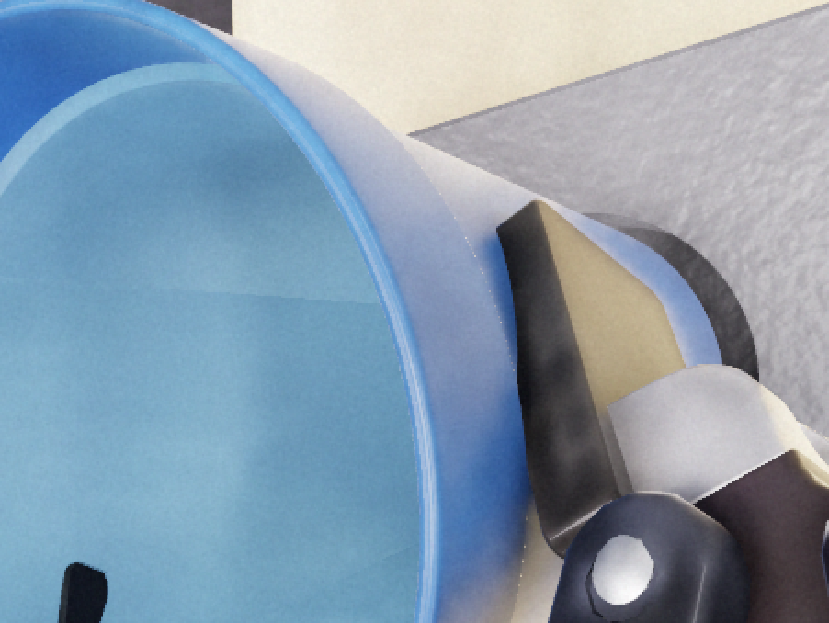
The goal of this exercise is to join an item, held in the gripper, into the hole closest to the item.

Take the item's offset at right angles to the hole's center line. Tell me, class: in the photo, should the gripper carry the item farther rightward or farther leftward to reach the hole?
It should carry it farther leftward.

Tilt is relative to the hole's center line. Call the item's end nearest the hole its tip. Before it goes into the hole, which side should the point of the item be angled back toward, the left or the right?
It should be angled back toward the left.

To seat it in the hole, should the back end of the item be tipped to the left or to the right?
right

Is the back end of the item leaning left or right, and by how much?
Left, 8°
